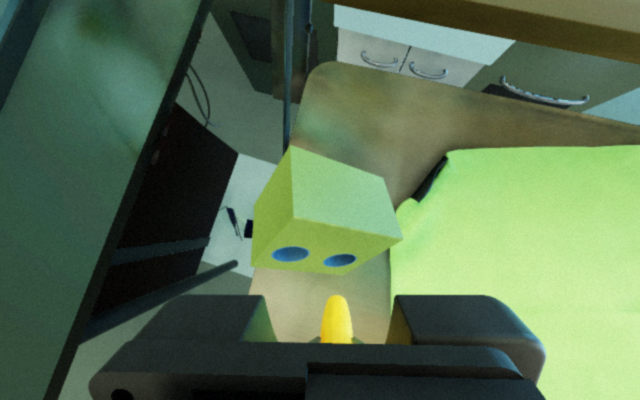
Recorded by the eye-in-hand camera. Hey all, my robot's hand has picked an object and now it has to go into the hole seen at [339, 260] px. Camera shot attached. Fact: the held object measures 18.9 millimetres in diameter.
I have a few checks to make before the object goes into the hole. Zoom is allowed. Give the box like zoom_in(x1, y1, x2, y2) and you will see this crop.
zoom_in(240, 240, 380, 380)
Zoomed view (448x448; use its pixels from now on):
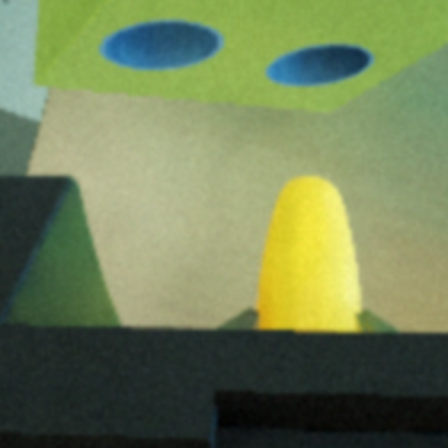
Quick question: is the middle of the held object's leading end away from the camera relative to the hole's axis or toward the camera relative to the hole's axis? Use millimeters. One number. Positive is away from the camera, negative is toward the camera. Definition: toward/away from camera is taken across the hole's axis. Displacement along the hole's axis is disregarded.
11.2
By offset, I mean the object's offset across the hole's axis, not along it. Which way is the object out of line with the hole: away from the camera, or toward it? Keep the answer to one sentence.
It is out of line away from the camera.
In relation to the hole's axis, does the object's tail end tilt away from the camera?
Yes
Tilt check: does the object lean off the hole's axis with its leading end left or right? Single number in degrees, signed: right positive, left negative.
9.5
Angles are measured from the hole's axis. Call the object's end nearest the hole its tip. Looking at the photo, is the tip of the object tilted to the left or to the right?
To the right.
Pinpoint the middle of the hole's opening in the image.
(319, 66)
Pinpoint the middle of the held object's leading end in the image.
(309, 176)
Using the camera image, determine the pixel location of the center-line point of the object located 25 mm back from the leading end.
(308, 323)
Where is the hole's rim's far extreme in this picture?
(321, 83)
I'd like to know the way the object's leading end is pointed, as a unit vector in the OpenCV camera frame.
[0.04, -0.93, 0.36]
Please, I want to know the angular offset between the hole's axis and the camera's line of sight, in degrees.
69.5°
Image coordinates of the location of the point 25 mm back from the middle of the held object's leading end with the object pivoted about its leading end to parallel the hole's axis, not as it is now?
(330, 324)
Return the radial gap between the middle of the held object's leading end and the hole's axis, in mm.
12.3 mm
